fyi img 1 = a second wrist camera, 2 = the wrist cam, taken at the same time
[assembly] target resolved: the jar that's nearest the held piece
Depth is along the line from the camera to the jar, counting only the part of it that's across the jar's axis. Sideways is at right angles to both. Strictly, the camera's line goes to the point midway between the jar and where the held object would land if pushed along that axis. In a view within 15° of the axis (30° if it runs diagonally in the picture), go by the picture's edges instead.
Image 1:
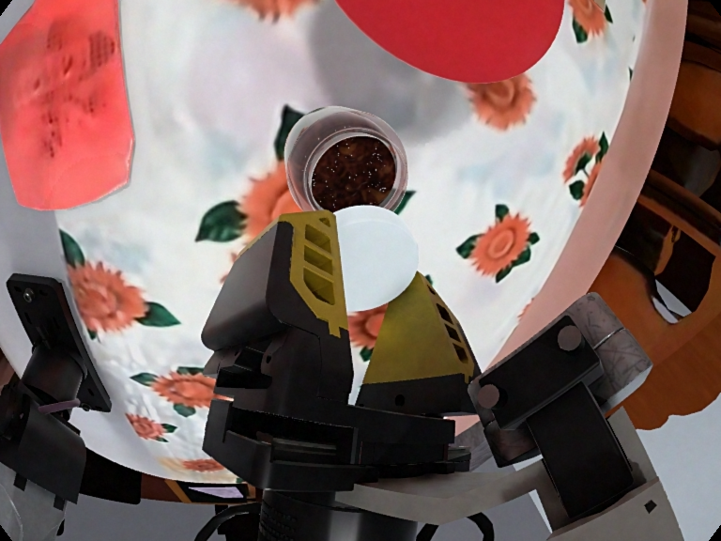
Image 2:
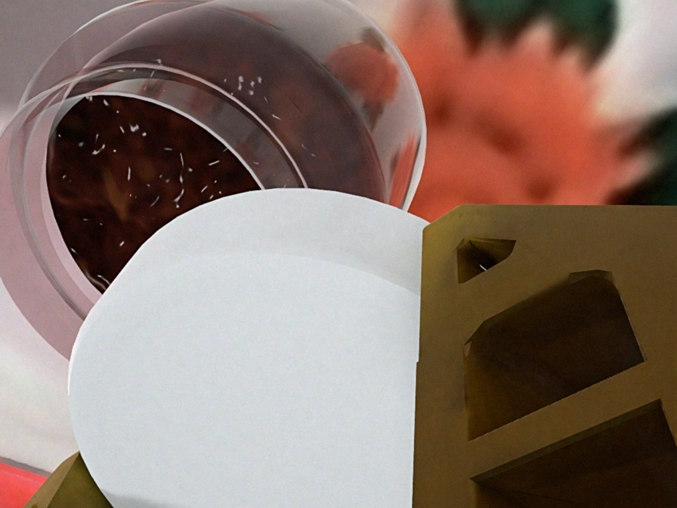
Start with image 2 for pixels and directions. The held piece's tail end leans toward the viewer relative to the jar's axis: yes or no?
no

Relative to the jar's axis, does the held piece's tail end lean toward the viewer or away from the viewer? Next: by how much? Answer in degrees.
away, 2°

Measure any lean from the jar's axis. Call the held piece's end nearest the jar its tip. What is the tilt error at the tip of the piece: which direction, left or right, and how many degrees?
Left, 6°

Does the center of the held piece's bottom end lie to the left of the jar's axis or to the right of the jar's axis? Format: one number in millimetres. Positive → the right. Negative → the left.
31.0

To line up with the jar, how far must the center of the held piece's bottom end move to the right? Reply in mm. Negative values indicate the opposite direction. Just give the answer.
-31.0

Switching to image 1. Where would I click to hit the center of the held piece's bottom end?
(358,256)

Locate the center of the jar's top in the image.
(359,183)

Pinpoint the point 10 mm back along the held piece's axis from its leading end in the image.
(363,269)

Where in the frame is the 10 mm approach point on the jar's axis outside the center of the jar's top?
(366,190)

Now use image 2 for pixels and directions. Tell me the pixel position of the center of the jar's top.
(132,257)

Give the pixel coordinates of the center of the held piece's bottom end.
(319,395)

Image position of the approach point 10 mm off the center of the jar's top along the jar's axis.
(94,288)

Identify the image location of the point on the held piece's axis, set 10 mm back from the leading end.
(300,453)

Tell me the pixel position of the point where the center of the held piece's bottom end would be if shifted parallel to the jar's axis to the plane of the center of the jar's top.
(345,341)

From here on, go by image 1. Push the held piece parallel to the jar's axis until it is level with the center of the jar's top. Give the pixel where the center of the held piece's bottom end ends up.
(352,243)

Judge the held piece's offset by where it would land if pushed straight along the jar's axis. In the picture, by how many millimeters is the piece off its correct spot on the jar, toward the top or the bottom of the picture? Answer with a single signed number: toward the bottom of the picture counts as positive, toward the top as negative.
+32.8 mm

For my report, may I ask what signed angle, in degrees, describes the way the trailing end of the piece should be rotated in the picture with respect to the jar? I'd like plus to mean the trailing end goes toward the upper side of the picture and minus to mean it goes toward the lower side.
+4°

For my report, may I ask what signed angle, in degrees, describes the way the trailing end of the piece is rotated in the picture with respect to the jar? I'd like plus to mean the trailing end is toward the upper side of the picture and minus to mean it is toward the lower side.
-4°
